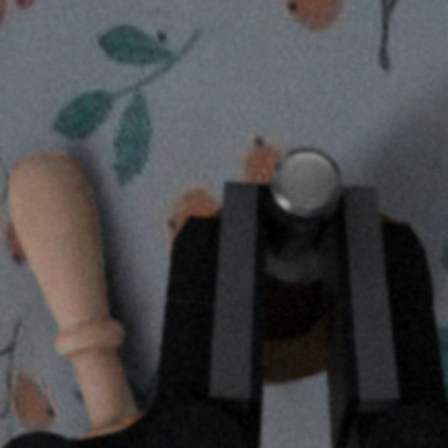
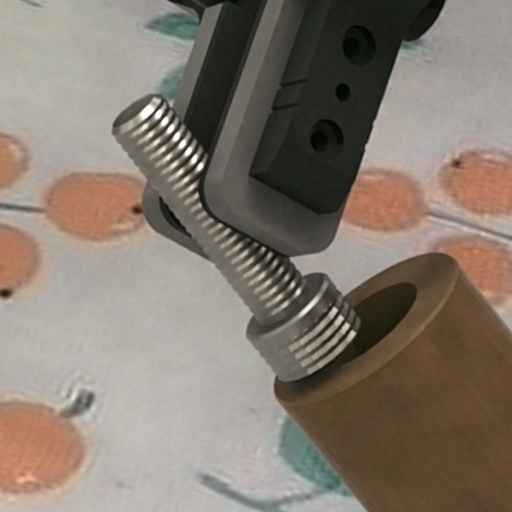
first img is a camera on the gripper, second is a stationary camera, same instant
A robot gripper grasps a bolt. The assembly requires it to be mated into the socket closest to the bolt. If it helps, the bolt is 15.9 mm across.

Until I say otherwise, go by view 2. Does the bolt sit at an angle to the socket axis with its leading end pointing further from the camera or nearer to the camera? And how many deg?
Further, 1°

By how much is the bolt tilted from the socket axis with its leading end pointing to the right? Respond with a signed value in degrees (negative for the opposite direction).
-1

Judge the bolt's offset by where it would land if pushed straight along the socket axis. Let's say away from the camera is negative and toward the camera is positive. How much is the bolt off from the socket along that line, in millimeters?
+1.8 mm

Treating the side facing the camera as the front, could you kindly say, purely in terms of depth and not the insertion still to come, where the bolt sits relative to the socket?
In front of it

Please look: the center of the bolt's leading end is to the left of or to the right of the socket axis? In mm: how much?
Left, 7.5 mm

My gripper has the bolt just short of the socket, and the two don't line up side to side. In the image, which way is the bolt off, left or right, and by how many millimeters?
Left, 7.5 mm
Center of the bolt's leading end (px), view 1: (289, 246)
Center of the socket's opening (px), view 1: (275, 285)
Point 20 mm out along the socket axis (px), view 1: (281, 269)
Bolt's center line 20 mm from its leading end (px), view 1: (295, 224)
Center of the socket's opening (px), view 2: (363, 326)
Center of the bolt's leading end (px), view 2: (322, 351)
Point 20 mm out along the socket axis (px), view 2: (287, 230)
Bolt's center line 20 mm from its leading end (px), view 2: (247, 256)
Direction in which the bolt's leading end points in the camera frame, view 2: [0.59, 0.74, 0.30]
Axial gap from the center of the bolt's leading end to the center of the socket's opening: 1.5 mm
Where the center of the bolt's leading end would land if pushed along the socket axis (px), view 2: (328, 358)
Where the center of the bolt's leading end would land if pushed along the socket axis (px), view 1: (288, 247)
